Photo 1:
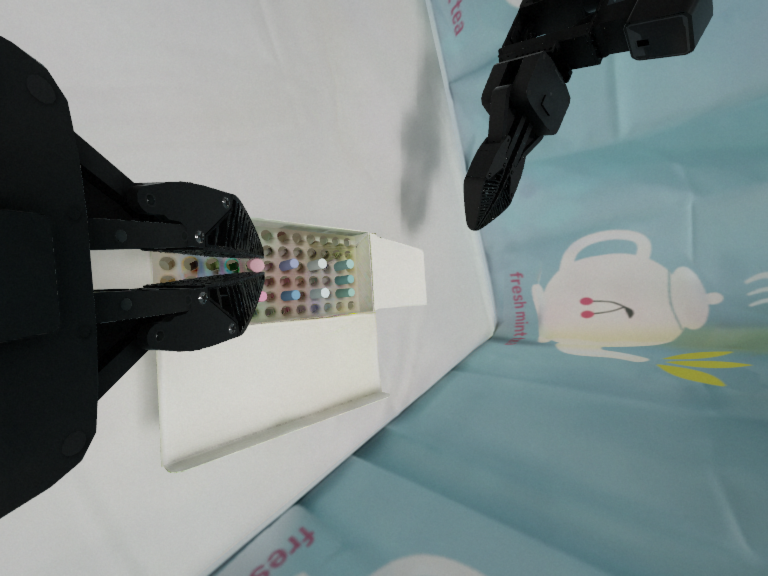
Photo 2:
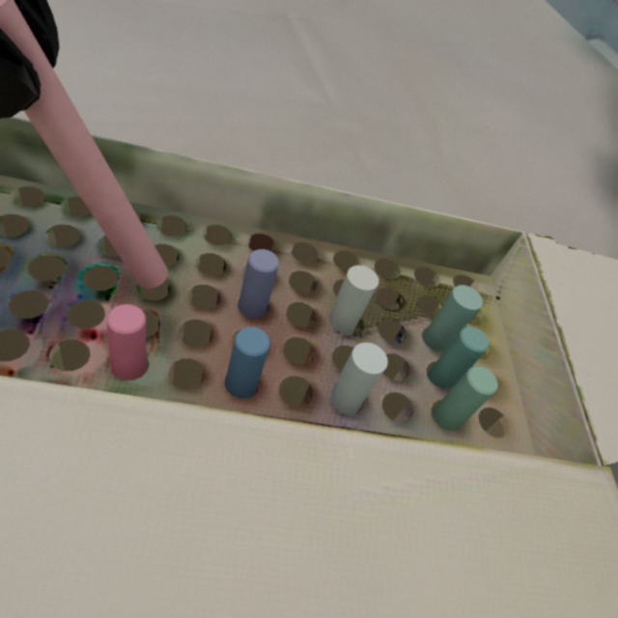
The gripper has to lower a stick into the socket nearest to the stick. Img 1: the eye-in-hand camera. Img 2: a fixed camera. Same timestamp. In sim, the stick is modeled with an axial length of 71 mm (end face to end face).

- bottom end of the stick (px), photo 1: (252, 264)
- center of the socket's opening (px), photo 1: (251, 265)
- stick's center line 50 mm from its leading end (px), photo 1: (255, 265)
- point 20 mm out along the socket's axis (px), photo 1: (261, 262)
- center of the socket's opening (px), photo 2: (153, 287)
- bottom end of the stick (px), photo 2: (152, 275)
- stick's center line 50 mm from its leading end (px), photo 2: (53, 114)
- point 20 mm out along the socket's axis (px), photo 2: (154, 234)
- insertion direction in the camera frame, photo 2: [-0.24, 0.61, 0.75]
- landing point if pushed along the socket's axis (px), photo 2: (152, 287)
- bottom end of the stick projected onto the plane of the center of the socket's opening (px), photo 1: (250, 265)
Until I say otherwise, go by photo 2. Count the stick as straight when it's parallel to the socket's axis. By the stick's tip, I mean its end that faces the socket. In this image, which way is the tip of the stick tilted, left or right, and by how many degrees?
Right, 21 degrees
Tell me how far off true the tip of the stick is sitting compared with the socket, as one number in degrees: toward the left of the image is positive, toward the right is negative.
-21°
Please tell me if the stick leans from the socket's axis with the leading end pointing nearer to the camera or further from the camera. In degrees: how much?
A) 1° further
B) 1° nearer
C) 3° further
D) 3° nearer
C
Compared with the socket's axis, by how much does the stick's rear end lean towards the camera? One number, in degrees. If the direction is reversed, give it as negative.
3
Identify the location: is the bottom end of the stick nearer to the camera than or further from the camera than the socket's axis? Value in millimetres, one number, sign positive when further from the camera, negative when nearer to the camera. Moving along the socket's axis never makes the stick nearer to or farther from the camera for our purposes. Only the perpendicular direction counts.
0
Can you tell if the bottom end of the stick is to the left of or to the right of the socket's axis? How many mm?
0 mm
